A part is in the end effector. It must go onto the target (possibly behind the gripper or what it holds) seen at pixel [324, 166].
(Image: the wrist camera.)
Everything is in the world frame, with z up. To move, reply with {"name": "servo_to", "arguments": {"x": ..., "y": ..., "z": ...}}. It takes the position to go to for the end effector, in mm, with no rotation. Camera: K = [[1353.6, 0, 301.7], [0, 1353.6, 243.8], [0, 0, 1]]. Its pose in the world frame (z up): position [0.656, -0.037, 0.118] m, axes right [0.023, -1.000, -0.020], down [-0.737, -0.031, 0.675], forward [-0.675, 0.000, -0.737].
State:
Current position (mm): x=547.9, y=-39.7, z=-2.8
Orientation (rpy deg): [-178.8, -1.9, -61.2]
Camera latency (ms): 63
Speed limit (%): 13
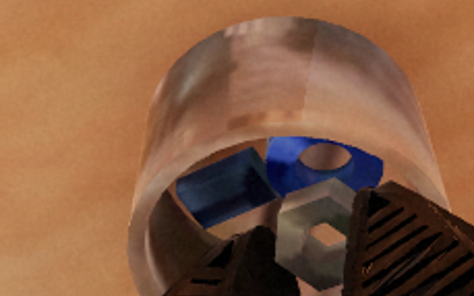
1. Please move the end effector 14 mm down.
{"name": "servo_to", "arguments": {"x": 547.9, "y": -39.7, "z": -16.8}}
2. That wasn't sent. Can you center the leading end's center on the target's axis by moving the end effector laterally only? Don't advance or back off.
{"name": "servo_to", "arguments": {"x": 541.5, "y": -39.1, "z": -2.8}}
